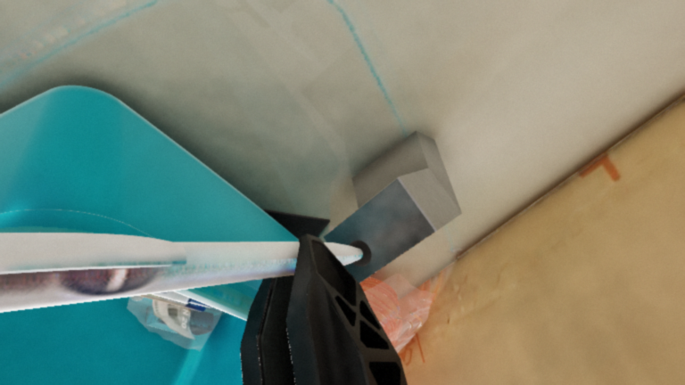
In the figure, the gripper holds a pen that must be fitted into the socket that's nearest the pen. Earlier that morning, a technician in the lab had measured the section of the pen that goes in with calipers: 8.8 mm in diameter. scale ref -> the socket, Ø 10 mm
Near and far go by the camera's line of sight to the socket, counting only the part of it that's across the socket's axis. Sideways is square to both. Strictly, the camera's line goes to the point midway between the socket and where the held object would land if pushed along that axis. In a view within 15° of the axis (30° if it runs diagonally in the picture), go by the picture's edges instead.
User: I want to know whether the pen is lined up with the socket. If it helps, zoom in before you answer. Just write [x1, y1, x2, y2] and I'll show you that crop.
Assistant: [310, 190, 410, 290]
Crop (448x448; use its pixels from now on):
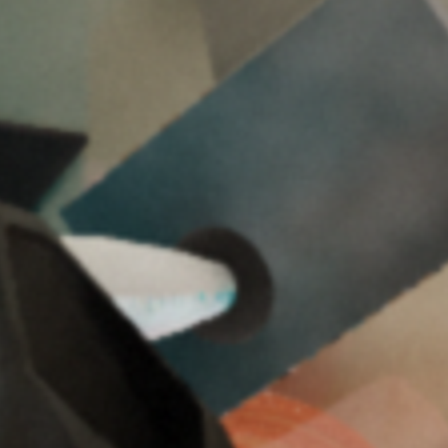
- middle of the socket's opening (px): [219, 285]
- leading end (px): [219, 287]
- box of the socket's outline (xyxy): [165, 226, 274, 344]
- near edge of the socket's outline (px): [265, 259]
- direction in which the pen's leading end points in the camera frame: [0.57, 0.08, 0.82]
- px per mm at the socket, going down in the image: 12.3
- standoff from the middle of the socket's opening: 4 mm
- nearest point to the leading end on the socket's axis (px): [197, 298]
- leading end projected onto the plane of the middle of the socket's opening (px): [241, 275]
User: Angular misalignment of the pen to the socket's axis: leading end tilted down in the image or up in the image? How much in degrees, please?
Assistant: down, 13°
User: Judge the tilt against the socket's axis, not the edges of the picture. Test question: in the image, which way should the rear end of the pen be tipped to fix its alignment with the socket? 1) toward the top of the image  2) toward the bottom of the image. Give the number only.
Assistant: 2
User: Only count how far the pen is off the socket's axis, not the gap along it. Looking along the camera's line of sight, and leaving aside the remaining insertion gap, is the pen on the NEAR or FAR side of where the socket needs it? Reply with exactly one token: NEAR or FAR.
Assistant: NEAR
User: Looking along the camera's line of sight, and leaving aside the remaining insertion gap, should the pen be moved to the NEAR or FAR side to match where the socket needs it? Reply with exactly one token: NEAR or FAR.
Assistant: FAR
